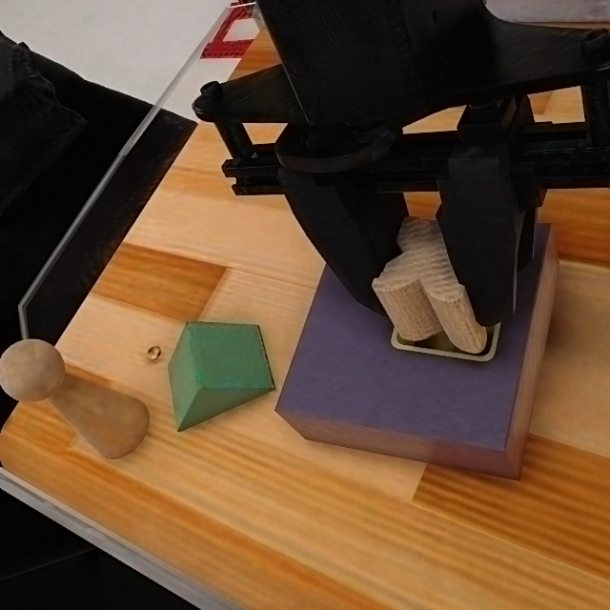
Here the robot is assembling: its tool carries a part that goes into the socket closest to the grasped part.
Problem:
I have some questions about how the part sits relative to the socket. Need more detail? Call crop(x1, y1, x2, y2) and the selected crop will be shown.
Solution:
crop(360, 250, 560, 450)
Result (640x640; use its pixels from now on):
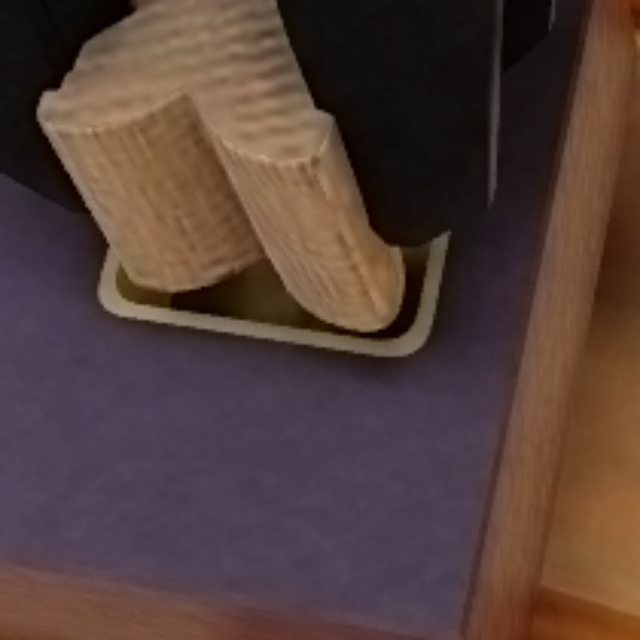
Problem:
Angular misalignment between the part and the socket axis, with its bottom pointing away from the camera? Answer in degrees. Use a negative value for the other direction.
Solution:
-4.9
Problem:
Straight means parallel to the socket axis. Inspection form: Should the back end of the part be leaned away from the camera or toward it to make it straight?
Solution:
The back end should be leaned 4.9° toward the camera.
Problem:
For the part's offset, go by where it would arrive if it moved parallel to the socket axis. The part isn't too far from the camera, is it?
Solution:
No, it isn't.
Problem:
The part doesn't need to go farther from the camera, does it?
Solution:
Yes, it does.
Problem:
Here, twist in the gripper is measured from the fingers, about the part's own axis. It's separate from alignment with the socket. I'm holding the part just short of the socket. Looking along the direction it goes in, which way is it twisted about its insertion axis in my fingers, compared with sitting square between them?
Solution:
Clockwise
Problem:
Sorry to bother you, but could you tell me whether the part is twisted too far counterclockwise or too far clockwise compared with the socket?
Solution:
Clockwise
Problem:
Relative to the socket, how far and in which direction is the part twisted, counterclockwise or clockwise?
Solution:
It's twisted 4.6° clockwise.
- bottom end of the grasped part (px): (296, 189)
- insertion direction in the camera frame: [0.38, 0.50, 0.78]
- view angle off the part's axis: 37.8°
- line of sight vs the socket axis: 33.0°
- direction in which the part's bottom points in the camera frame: [0.41, 0.56, 0.72]
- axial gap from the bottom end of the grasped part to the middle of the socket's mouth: 8.2 mm
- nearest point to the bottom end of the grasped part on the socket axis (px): (268, 140)
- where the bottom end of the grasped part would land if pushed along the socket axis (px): (316, 235)
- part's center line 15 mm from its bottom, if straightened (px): (255, 99)
